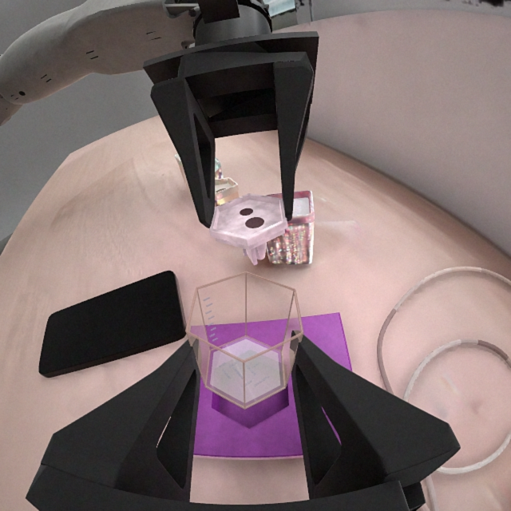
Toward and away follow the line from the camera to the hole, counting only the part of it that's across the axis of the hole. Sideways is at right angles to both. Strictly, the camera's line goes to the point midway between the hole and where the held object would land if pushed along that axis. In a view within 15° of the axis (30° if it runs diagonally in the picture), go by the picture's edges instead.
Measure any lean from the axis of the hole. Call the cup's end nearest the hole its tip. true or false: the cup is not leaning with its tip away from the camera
true

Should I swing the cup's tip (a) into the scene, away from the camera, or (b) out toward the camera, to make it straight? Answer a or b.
a

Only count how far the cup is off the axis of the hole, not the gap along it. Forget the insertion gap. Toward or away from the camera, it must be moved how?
Toward the camera

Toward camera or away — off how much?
4.7 mm away from the camera.

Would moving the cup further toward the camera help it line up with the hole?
Yes

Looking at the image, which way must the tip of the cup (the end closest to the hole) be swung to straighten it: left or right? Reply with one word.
right

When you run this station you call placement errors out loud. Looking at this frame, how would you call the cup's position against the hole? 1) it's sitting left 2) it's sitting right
2

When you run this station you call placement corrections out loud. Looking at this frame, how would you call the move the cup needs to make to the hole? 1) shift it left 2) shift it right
1

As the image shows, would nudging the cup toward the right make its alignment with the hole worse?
Yes
